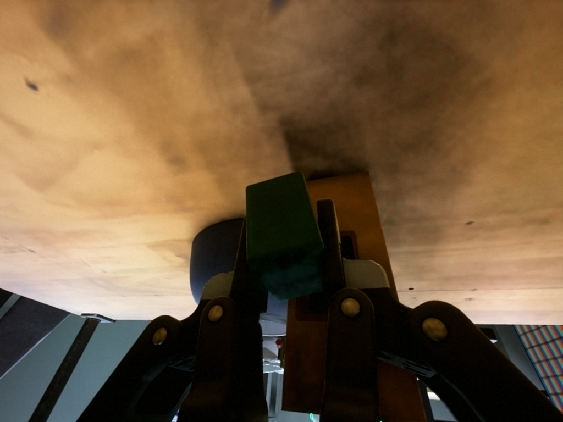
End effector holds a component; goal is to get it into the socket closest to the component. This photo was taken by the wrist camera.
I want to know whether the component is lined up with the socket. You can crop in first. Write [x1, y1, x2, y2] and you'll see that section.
[240, 140, 450, 350]
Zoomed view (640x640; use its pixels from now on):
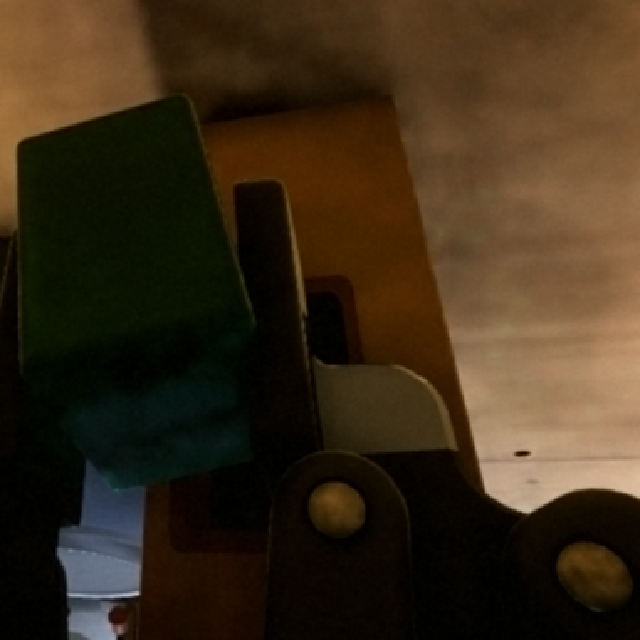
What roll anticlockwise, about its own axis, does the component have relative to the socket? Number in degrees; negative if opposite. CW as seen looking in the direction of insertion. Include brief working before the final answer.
Across its leading end, its midline runs from [98, 376] to [255, 337]
Matched to the socket, that would run from [99, 362] to [257, 352]
So it's rolled about 12° anticlockwise
Answer: +12
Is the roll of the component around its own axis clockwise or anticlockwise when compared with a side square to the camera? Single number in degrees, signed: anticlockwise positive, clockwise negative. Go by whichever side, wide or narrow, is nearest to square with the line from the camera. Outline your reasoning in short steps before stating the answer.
Across its leading end, its midline runs from [98, 376] to [255, 337]
Square to the camera, that would run from [101, 390] to [250, 324]
So it's rolled about 11° clockwise
Answer: -11
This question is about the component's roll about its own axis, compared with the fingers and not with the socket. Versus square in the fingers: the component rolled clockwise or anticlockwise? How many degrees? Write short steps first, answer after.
Across its leading end, its midline runs from [98, 376] to [255, 337]
Square in the fingers, that would run from [98, 364] to [257, 349]
So it's rolled about 10° anticlockwise
Answer: 10° anticlockwise
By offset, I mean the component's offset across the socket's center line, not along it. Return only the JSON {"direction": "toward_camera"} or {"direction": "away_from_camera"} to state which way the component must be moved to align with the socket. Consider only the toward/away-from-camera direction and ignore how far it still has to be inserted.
{"direction": "toward_camera"}
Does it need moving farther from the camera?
No.
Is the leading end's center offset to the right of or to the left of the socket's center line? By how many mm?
11.0 mm left
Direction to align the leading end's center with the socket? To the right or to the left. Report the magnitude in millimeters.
11.0 mm right
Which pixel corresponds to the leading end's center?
[176, 357]
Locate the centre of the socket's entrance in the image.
[267, 400]
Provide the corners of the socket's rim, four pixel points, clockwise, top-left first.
[188, 304], [340, 290], [371, 528], [182, 529]
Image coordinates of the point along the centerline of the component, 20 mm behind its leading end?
[144, 286]
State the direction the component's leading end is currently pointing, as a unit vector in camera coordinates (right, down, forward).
[0.27, 0.63, 0.73]
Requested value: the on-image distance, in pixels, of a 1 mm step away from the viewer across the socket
5.7
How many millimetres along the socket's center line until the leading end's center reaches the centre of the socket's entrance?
13.0 mm
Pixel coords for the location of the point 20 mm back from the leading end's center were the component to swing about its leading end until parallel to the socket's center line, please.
[142, 287]
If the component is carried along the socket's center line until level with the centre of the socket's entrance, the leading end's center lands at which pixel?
[193, 393]
